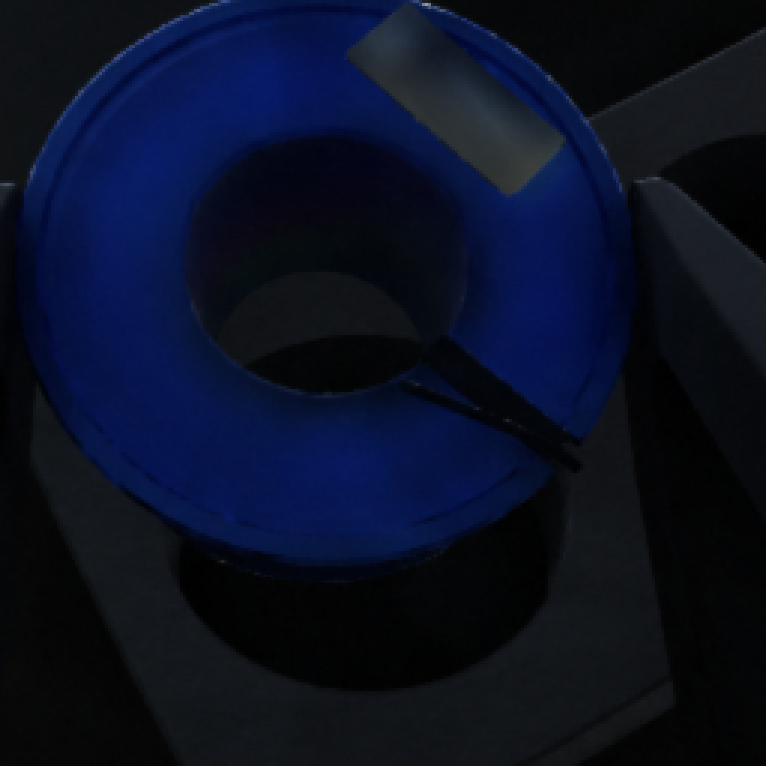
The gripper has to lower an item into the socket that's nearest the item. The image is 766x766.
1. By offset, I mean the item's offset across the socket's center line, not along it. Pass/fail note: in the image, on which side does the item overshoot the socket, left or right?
Left
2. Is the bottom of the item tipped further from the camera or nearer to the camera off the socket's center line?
Further
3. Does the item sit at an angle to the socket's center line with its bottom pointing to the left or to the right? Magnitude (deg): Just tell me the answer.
Left, 2 degrees
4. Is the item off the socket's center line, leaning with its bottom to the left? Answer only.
Yes
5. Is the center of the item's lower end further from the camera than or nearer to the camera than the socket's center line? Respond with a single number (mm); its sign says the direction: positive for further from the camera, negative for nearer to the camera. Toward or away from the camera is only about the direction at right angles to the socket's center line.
0.8
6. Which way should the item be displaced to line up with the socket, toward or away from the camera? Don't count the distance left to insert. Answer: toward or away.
toward
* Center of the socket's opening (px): [364, 503]
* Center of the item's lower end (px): [319, 368]
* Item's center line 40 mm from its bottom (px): [326, 260]
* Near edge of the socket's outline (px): [369, 691]
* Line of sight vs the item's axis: 13 degrees
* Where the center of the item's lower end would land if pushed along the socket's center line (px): [325, 498]
